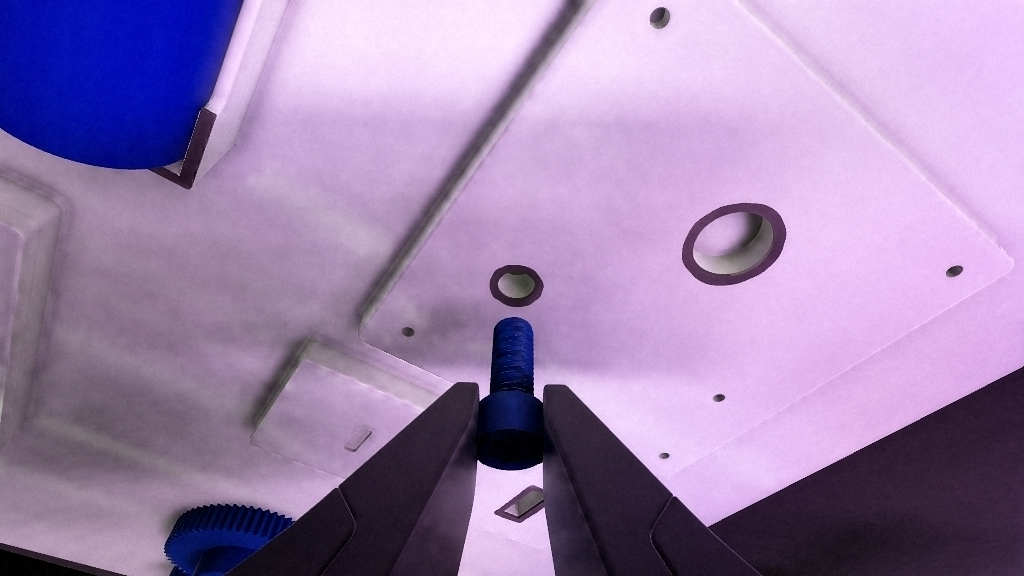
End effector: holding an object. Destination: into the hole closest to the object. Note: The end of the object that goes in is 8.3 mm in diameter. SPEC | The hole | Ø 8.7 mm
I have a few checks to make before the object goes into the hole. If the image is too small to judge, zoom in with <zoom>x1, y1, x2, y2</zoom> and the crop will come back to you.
<zoom>340, 200, 640, 500</zoom>
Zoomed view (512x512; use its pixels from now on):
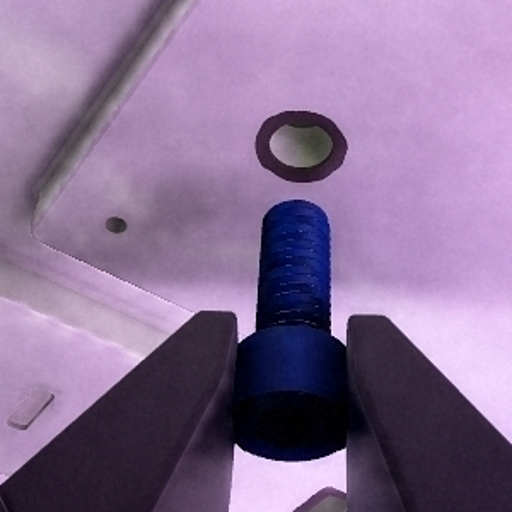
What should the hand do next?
Move the object 2.6 mm away from the viewer. Then push it straight in.
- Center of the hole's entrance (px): (300, 147)
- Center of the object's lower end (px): (296, 224)
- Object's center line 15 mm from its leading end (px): (293, 322)
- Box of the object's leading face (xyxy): [262, 199, 330, 247]
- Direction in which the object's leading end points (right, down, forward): [0.02, -0.66, 0.75]
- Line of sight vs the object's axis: 45.7°
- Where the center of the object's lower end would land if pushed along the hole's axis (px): (300, 132)
